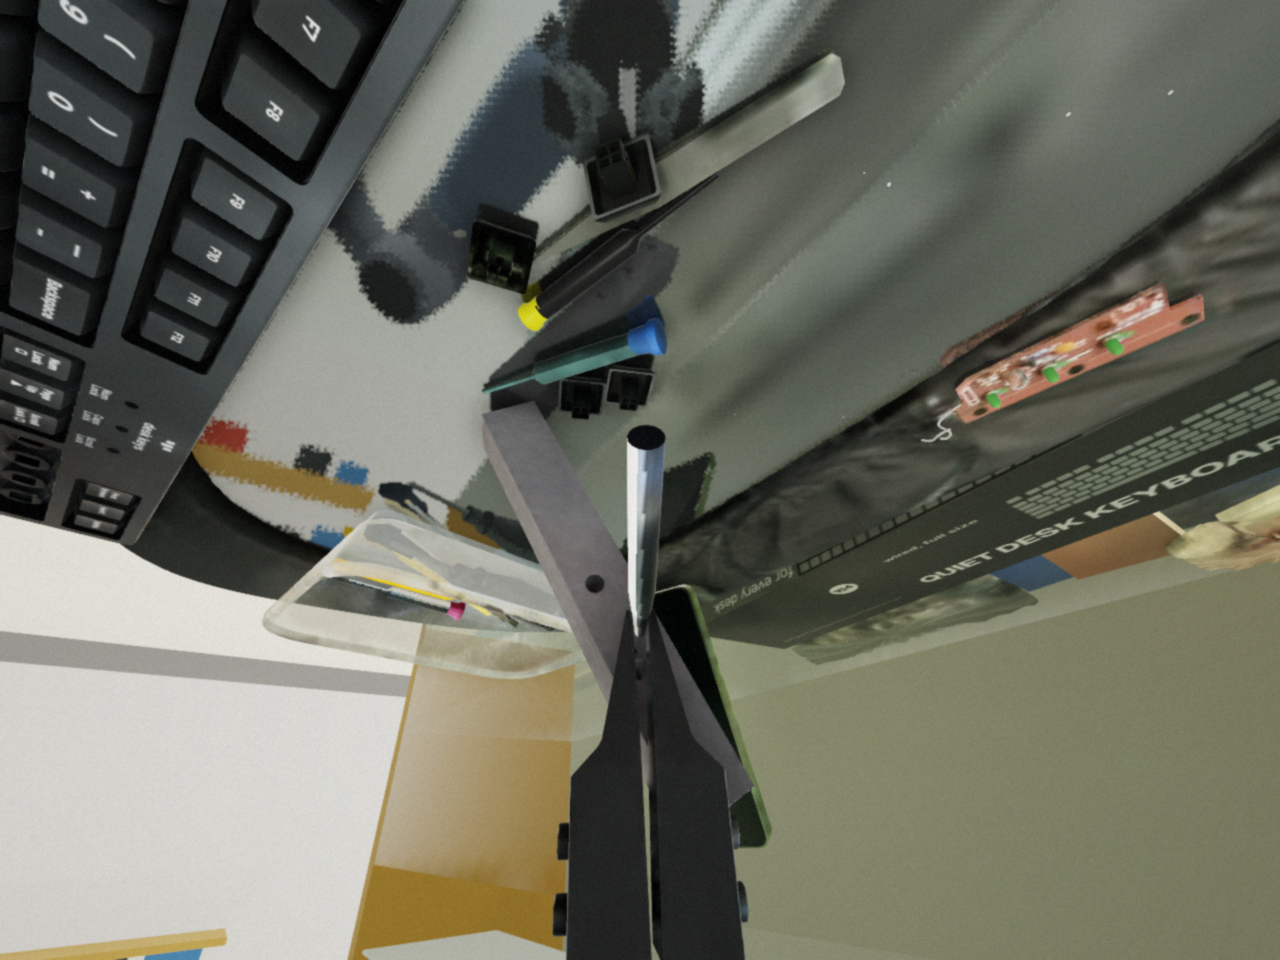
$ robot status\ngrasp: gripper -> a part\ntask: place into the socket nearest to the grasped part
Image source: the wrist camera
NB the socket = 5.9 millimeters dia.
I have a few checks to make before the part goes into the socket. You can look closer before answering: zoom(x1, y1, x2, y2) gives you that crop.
zoom(530, 530, 720, 720)
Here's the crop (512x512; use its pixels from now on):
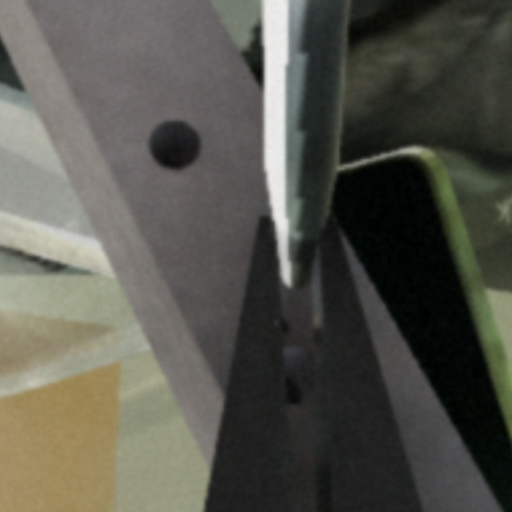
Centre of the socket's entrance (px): x=297, y=375
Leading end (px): x=298, y=274
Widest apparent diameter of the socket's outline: 60 px
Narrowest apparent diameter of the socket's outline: 54 px
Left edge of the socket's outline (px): x=268, y=373
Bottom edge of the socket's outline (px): x=297, y=405
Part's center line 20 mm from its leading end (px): x=301, y=155
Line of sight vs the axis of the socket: 18°
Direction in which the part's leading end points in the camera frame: [-0.01, 0.70, 0.71]
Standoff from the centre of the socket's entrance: 25.1 mm
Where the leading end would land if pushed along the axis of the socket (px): x=250, y=348
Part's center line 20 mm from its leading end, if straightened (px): x=350, y=194
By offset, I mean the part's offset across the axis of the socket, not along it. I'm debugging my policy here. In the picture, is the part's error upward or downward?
Upward
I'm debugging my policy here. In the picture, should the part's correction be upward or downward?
Downward
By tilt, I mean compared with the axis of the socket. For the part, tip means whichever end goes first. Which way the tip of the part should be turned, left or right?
It should be turned to the left.
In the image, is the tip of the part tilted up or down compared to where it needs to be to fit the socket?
down
